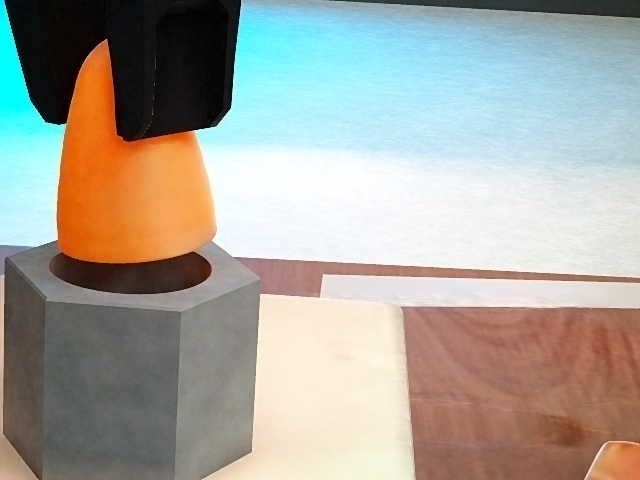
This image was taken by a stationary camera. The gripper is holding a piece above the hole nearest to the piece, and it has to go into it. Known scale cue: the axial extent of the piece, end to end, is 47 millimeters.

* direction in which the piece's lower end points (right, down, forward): [0.06, 0.95, 0.30]
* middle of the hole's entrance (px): (132, 266)
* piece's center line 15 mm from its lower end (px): (133, 175)
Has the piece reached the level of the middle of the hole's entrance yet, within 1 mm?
no
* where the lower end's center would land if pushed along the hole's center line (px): (138, 267)
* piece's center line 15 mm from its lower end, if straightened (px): (141, 175)
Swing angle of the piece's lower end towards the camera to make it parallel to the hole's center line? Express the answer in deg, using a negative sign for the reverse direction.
-1
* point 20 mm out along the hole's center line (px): (135, 181)
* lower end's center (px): (139, 239)
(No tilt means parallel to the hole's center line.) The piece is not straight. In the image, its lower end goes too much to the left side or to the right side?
right
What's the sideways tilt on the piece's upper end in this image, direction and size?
Left, 7°
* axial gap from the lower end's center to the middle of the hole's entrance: 7 mm
